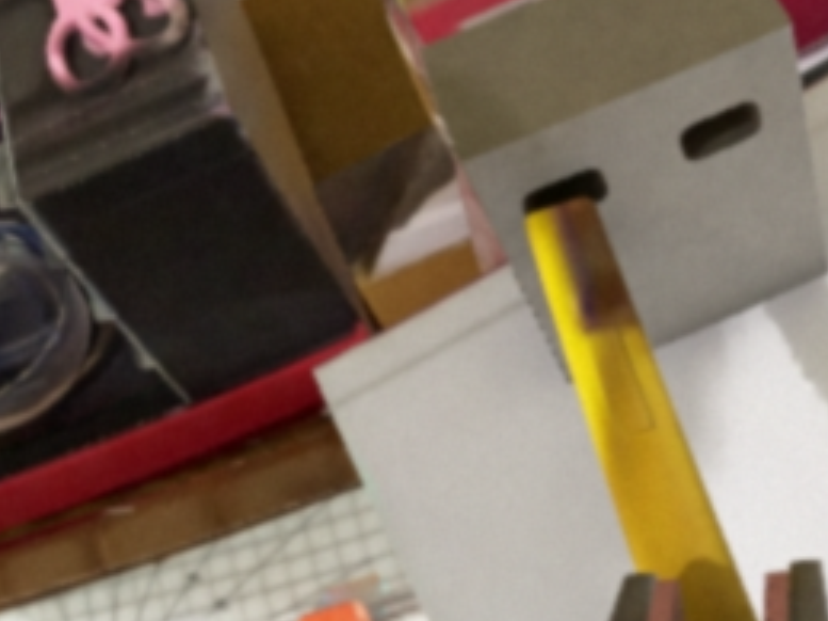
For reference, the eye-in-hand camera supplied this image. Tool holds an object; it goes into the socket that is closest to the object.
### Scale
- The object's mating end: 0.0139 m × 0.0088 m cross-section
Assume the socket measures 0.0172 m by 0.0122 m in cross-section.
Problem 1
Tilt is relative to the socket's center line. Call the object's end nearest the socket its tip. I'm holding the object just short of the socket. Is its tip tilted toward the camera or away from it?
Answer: Away from the camera.

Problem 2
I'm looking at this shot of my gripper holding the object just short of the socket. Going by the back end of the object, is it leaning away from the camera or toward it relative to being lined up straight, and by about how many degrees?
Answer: Toward the camera, 12°

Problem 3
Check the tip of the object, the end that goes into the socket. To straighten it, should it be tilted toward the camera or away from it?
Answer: Toward the camera

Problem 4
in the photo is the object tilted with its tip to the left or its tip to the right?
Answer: right

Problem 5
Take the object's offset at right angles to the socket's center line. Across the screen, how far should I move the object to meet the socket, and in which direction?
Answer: 2.3 mm to the right

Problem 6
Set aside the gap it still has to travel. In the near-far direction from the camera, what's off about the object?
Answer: It's too near the camera.

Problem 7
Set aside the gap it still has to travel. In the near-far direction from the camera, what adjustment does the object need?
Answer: Move it farther from the camera.
